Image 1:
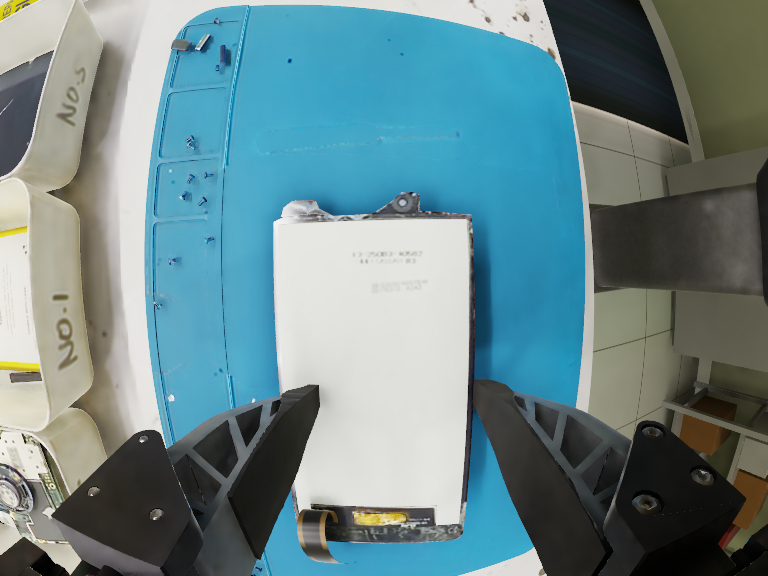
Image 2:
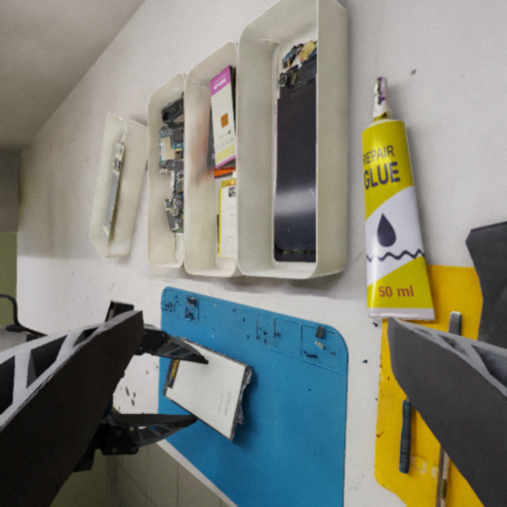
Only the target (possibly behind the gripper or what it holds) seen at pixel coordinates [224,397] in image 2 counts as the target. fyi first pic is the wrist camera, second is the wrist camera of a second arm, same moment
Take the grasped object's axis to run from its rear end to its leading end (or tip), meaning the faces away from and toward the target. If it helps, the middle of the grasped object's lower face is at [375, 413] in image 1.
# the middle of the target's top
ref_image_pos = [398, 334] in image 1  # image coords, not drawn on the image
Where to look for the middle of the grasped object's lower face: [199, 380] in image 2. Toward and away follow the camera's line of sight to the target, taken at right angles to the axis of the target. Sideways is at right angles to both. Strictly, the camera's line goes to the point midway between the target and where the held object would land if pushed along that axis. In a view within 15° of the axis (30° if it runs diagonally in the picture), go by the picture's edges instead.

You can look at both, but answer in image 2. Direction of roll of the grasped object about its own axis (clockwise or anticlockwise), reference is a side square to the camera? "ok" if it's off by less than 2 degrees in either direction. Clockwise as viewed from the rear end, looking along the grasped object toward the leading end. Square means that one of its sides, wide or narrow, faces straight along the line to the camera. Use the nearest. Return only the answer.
clockwise
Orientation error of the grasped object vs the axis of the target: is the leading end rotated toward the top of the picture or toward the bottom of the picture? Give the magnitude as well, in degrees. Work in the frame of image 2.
down, 13 degrees
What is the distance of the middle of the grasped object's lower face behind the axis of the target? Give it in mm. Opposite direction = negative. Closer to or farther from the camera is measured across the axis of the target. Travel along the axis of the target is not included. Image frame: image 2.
18.0
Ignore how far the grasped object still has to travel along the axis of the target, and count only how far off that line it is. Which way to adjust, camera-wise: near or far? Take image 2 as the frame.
Near.
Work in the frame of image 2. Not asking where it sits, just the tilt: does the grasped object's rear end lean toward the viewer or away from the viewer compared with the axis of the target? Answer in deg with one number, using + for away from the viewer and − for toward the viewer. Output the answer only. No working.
-8
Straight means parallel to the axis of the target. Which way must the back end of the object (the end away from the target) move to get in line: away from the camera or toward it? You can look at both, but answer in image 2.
Away from the camera
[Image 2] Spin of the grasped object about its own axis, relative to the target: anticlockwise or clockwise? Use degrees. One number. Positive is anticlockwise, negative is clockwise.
1
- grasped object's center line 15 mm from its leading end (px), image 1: [373, 430]
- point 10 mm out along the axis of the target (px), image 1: [405, 338]
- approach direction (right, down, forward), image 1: [-0.22, -0.04, 0.97]
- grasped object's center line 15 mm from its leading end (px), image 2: [187, 379]
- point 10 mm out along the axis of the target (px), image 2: [216, 399]
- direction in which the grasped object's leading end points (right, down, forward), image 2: [0.72, 0.26, 0.65]
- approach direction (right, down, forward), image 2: [0.77, 0.01, 0.64]
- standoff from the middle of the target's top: 15.6 mm
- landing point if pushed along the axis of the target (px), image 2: [211, 377]
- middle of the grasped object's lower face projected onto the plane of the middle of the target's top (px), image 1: [367, 399]
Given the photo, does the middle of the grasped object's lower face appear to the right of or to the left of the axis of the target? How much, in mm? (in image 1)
left, 12.7 mm
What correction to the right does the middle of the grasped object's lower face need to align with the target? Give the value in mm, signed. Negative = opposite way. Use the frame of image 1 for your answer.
12.7
